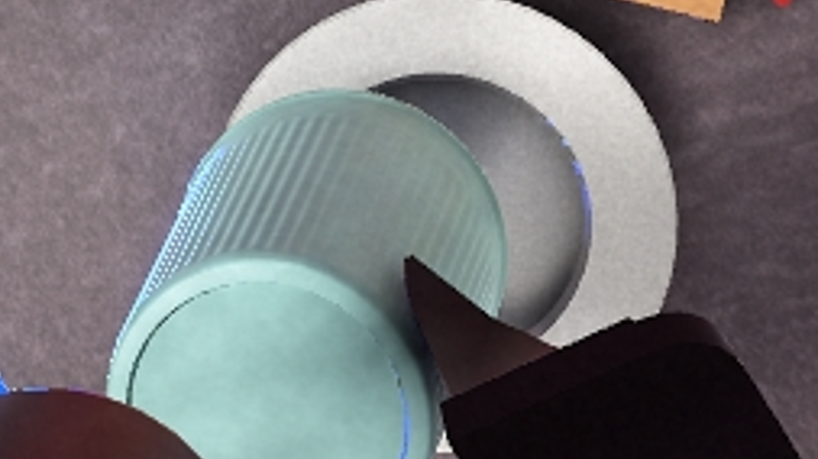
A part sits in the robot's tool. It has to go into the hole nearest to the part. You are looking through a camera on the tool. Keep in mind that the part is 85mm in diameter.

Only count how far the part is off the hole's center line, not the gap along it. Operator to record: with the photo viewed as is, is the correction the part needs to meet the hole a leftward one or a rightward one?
Rightward

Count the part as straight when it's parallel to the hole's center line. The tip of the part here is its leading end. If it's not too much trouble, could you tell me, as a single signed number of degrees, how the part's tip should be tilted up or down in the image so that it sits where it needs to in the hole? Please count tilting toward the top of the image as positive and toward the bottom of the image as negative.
-4°

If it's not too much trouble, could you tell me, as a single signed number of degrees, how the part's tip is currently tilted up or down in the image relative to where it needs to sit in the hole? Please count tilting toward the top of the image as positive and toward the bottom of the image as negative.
+4°

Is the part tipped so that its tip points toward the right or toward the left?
Its tip points toward the right.

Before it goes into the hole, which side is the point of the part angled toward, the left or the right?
It's angled toward the right.

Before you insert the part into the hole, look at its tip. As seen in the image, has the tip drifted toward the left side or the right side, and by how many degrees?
The right side, 2 degrees

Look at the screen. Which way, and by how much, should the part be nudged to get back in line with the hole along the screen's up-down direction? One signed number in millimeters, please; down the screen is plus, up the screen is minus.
-2.0 mm

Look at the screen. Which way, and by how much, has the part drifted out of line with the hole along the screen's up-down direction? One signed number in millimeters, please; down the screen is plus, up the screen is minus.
+2.0 mm
